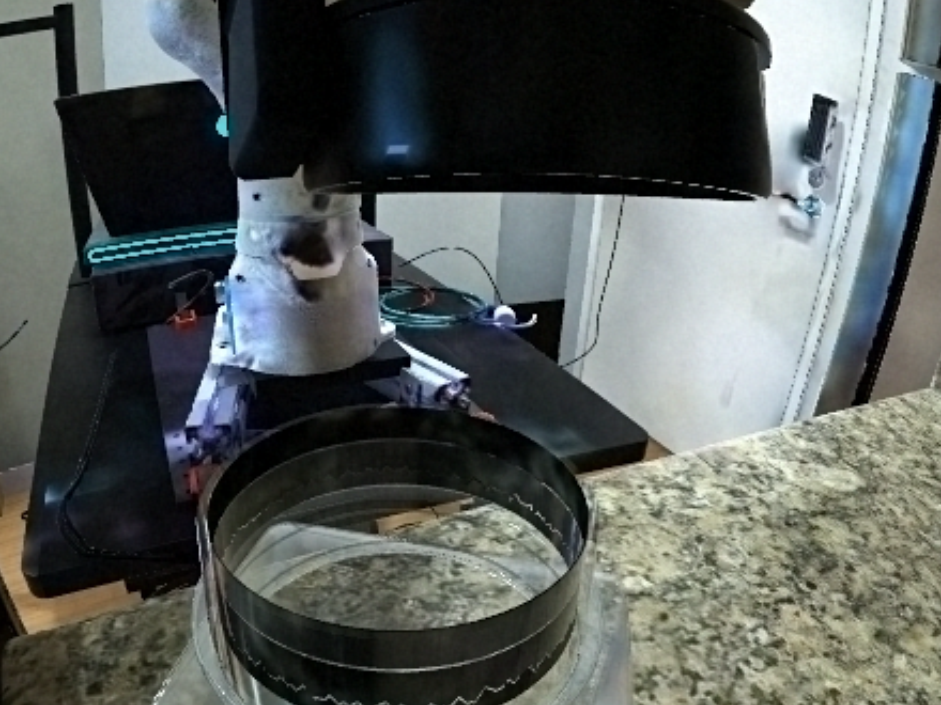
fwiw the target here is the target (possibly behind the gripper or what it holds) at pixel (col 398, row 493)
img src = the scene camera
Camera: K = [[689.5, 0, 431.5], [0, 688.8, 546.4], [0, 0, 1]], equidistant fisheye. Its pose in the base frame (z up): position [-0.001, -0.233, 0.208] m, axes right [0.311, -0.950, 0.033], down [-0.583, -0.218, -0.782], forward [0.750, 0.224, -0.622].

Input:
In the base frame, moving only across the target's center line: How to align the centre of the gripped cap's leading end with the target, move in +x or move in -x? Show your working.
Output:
Move right ≈ -14.3 mm, along [0.25, -0.97, 0.00]
Move away from the camera ≈ -16.6 mm, along [0.97, 0.25, 0.00]
x: -14.3 × 0.25 + -16.6 × 0.97 = -19.7 mm
Answer: -x
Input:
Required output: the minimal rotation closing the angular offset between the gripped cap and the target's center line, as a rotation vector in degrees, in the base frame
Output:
[7, -9, 0]
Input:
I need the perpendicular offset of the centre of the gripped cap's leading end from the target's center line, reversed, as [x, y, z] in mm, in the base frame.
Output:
[-19.6, 9.8, 0.0]
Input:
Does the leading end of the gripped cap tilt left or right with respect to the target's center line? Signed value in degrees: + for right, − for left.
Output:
4
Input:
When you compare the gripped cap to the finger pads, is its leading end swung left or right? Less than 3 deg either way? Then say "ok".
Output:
ok
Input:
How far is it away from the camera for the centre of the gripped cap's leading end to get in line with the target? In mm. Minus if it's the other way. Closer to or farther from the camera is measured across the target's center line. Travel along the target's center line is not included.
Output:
-16.6
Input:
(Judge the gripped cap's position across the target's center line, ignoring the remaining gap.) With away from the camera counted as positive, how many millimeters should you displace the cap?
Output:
-16.6 mm
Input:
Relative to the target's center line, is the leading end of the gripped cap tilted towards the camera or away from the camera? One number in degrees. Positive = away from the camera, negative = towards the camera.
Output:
-11
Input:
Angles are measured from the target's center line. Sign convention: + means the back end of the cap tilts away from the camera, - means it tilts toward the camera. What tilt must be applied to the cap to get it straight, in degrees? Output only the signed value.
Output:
-11
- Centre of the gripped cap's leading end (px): [537, 186]
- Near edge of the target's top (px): [370, 641]
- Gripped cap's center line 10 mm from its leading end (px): [536, 106]
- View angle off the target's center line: 56 deg
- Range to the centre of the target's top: 8.3 cm
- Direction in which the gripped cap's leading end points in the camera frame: [0.03, 0.89, 0.46]
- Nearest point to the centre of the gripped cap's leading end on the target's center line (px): [402, 200]
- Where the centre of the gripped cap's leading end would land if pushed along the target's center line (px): [513, 434]
